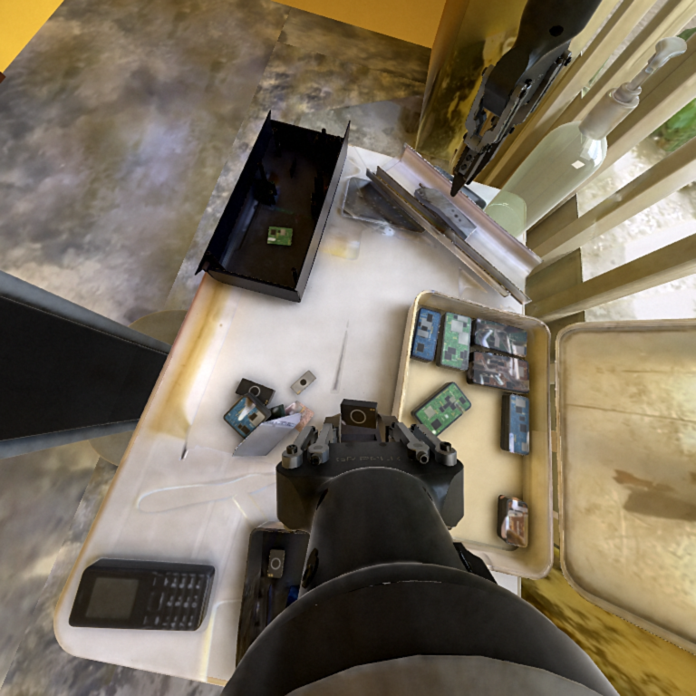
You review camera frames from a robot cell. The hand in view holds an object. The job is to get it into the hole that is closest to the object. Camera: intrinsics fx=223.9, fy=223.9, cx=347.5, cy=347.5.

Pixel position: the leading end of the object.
(359, 423)

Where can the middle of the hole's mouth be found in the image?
(358, 437)

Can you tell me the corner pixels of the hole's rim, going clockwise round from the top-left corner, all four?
(340, 434), (375, 434), (377, 440), (341, 440)

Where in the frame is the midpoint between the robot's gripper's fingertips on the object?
(358, 414)

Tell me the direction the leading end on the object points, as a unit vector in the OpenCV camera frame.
[0.05, 0.95, 0.32]

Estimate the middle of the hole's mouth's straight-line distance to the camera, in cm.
25.1 cm

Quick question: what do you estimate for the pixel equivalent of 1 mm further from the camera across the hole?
0.6

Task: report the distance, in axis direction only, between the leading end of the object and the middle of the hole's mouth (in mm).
16 mm

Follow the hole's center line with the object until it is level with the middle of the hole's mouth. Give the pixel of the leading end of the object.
(358, 437)

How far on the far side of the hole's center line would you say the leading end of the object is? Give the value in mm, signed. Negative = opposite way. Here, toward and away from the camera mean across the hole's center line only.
0

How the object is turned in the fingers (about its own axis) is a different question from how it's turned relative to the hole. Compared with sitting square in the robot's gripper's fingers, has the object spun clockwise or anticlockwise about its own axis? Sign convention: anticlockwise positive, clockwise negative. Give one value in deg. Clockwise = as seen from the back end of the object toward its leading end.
-16

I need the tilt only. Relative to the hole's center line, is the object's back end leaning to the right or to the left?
Left

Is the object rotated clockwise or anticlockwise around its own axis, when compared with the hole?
Clockwise

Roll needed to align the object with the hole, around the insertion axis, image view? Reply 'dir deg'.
ccw 19

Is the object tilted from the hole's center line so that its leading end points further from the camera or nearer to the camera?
Further
